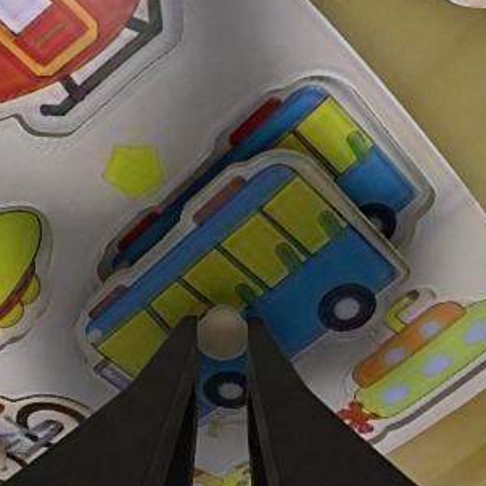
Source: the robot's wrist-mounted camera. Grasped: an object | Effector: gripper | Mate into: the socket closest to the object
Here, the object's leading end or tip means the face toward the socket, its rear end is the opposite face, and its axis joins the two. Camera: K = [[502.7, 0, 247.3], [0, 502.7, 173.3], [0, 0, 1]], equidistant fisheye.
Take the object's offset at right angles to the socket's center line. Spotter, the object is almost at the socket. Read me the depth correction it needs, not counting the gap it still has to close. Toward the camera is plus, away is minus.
+13.0 mm
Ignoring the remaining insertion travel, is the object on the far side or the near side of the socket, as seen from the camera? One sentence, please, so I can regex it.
It is on the far side.
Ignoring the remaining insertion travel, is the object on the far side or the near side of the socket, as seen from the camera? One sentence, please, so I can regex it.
It is on the far side.
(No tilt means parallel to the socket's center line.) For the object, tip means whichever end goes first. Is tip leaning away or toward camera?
away
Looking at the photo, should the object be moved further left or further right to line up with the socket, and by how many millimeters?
Further right, 9.1 mm
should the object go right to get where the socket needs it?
yes
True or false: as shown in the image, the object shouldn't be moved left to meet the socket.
True
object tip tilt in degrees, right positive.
5
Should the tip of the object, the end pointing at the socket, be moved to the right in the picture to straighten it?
No
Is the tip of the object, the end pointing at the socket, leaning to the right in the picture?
Yes
